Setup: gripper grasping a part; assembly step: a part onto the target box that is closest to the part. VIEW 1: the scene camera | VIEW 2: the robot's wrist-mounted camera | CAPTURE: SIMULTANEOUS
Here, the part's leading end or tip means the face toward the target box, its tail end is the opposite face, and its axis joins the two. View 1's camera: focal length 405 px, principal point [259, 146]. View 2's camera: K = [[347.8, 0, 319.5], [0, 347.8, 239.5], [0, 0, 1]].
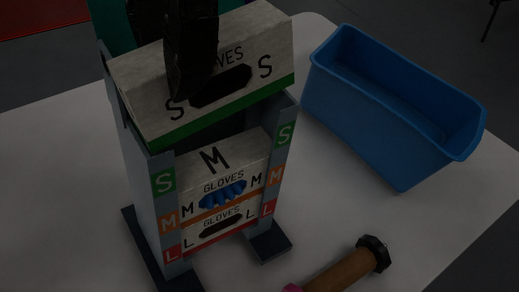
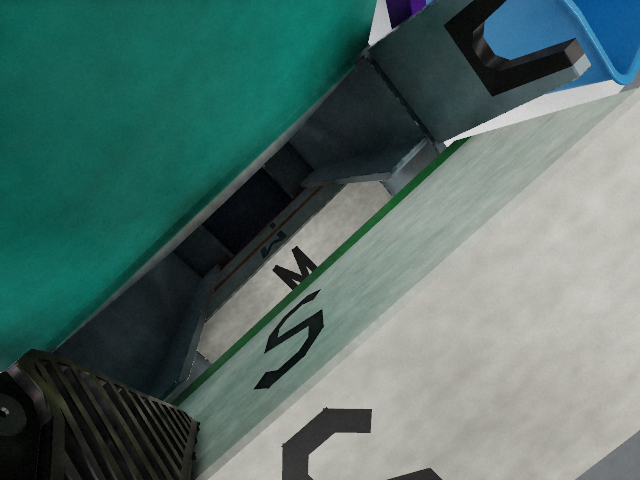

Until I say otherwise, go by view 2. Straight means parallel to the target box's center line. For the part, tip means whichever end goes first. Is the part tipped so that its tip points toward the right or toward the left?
Its tip points toward the right.
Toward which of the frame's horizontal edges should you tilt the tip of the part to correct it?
Toward the bottom edge
